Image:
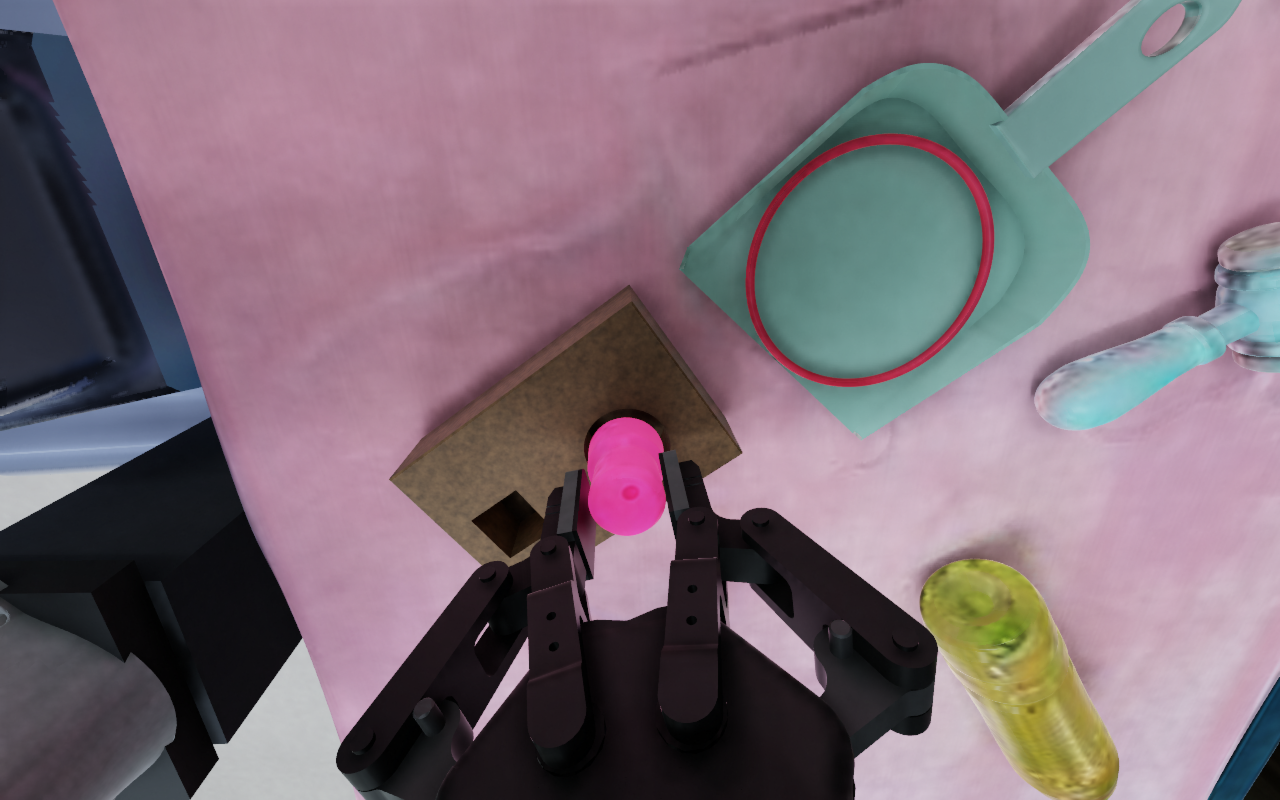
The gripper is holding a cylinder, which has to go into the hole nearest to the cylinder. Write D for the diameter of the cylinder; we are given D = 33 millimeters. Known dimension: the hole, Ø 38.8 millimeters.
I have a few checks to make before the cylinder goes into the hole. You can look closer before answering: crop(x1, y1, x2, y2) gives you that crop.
crop(530, 350, 730, 550)
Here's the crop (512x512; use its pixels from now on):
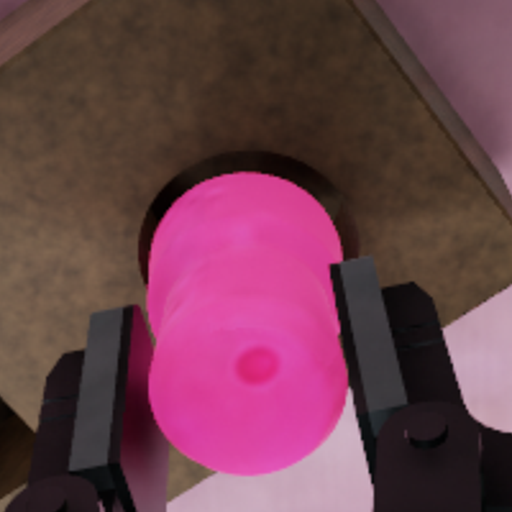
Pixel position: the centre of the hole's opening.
[249, 252]
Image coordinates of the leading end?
[246, 257]
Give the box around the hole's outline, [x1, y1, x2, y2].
[138, 150, 359, 348]
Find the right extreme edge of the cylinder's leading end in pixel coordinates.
[339, 253]
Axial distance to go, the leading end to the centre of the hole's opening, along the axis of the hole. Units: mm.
2 mm
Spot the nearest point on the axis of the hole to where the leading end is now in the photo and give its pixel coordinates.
[249, 257]
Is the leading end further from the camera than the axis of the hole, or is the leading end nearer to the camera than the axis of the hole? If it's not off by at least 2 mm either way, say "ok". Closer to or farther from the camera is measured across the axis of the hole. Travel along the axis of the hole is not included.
ok
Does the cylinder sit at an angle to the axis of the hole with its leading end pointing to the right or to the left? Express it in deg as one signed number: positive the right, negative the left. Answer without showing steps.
0.6
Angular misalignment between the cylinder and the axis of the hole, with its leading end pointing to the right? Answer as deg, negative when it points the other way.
0.6
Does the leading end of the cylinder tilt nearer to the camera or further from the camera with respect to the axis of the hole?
further
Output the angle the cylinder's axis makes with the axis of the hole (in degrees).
2.6
